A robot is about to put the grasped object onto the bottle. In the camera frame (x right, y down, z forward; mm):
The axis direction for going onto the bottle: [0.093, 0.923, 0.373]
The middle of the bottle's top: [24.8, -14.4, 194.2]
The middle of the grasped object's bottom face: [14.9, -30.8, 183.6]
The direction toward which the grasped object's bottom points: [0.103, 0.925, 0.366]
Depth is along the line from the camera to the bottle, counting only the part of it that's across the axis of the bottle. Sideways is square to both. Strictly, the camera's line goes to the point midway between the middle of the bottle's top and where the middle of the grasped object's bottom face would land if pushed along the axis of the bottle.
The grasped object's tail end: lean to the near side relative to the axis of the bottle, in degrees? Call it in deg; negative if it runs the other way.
0
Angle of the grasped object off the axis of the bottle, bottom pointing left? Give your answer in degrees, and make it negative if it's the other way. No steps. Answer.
-1
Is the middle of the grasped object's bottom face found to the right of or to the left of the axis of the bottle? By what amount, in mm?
7.8 mm left
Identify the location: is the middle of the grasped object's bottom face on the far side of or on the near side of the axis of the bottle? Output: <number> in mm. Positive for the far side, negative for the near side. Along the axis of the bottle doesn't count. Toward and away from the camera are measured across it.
-4.3
